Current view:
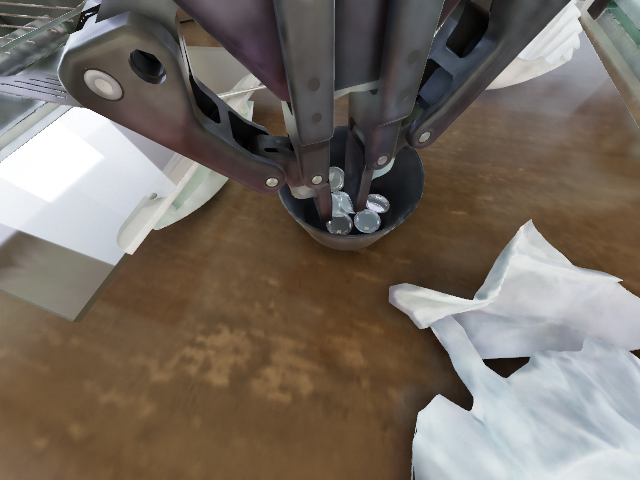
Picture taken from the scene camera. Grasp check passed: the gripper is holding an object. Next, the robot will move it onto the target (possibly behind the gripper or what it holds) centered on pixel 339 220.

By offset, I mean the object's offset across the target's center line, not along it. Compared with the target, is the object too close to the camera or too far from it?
Too far

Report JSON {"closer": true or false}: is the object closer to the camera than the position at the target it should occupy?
{"closer": false}

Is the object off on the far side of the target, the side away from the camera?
Yes

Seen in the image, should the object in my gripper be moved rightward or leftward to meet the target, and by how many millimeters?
Rightward, 1.1 mm

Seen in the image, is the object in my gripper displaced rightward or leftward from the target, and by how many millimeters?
Leftward, 1.1 mm
